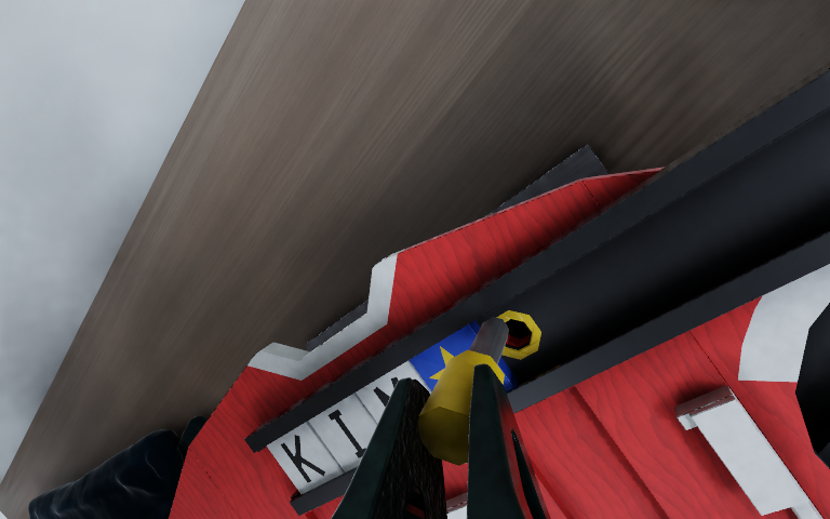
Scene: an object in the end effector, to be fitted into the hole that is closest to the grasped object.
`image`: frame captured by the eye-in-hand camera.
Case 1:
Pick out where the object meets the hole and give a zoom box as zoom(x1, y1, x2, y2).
zoom(440, 250, 570, 380)
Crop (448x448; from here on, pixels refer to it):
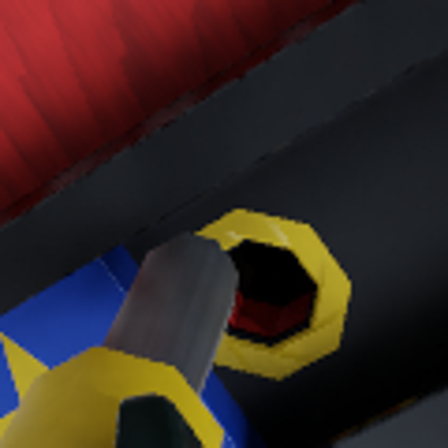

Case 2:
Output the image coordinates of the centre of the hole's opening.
(258, 295)

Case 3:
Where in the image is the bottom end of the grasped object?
(196, 265)

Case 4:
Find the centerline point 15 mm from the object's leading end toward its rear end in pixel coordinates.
(163, 343)

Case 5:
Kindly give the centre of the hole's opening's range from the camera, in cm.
17.6 cm

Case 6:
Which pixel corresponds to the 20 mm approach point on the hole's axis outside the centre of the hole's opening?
(228, 377)

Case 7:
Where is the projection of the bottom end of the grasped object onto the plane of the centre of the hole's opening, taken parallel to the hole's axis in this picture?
(215, 226)

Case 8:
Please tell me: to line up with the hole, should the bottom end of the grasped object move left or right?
Right

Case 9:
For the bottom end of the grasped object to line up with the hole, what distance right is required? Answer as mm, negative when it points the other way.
7

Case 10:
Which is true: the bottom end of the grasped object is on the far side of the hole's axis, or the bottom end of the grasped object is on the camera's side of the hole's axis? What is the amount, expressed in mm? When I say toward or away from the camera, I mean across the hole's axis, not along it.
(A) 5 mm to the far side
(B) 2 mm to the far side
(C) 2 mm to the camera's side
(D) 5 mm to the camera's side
D

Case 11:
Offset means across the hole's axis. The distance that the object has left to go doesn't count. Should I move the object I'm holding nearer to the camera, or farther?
I should move it farther.

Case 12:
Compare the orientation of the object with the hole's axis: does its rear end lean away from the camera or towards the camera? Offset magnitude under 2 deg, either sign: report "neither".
Away
